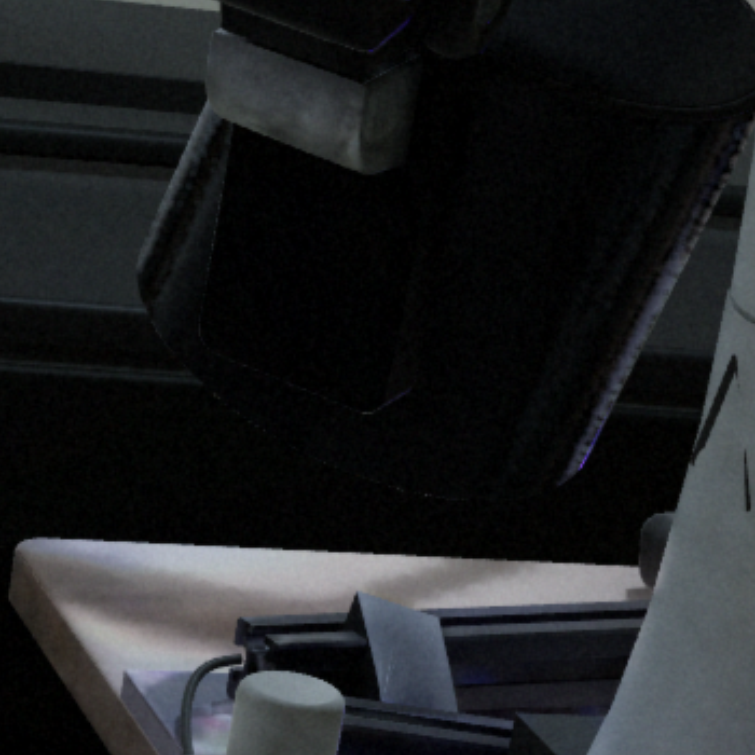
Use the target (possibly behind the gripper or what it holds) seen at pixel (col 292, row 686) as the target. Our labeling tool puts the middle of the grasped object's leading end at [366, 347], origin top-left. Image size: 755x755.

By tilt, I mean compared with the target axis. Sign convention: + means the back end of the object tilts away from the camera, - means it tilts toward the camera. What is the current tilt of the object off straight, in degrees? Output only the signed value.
-15

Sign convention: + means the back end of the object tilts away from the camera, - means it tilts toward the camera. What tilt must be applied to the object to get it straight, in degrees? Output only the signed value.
+15

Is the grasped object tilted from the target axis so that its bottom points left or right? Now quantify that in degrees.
left, 14 degrees

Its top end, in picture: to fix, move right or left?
left

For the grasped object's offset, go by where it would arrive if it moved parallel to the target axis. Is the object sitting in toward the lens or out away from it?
in
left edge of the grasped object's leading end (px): [138, 256]
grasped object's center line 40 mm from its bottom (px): [517, 30]
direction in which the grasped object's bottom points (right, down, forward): [-0.36, 0.77, 0.53]
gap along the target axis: 39 mm
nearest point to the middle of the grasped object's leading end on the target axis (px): [351, 339]
